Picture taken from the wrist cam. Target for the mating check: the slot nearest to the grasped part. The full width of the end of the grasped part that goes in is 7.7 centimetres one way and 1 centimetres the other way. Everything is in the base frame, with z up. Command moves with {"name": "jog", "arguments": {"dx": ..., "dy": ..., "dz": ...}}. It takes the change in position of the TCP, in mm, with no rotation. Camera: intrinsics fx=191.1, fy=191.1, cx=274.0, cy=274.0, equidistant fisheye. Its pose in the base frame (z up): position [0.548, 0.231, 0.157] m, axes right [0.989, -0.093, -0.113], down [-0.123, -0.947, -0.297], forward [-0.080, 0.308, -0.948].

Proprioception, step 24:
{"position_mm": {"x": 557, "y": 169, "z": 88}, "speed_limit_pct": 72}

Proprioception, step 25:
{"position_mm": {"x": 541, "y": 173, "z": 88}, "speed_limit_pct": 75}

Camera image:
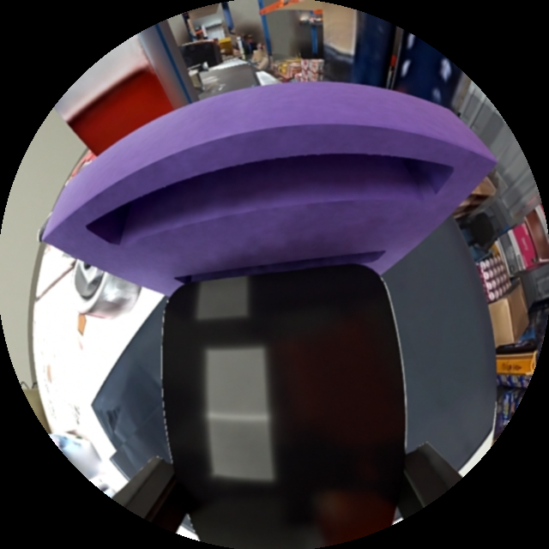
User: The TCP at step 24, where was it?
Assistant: {"x": 557, "y": 169, "z": 88}

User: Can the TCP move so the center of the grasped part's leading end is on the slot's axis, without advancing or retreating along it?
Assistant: {"name": "jog", "arguments": {"dx": 3, "dy": 0, "dz": -1}}

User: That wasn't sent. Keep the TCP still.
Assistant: {"name": "jog", "arguments": {"dx": 0, "dy": 0, "dz": 0}}
